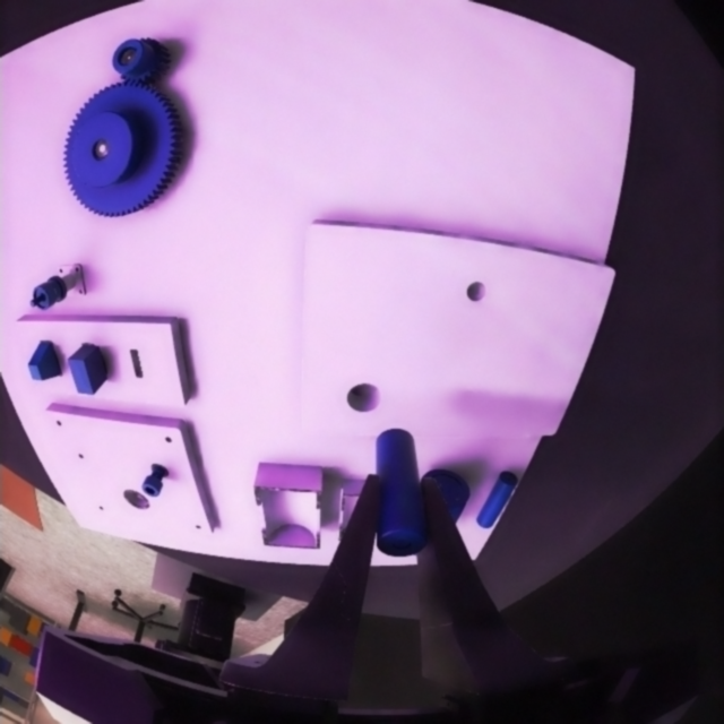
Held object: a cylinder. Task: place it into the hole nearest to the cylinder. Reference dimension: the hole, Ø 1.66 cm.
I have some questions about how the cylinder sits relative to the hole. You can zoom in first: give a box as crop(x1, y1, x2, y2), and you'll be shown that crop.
crop(250, 340, 520, 610)
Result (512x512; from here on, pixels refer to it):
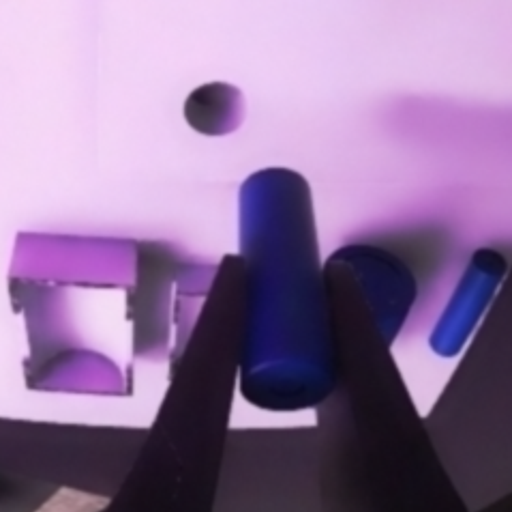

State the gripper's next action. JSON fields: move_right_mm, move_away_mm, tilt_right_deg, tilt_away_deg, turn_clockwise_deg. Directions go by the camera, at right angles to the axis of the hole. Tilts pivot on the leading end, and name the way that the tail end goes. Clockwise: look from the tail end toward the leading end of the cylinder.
{"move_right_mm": -10.6, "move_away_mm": 2.6, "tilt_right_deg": 4, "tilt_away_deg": 2, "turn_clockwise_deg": 0}

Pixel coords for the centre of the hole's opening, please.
(216, 109)

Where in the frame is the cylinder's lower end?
(274, 194)

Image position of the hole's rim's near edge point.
(212, 82)

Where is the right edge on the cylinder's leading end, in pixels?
(311, 190)

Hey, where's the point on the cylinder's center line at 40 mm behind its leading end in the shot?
(285, 345)

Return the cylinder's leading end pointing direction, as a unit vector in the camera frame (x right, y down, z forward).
[0.02, -0.47, 0.88]

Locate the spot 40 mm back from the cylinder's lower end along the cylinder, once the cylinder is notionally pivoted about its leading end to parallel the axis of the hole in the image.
(301, 349)

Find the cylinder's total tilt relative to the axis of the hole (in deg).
4.6°
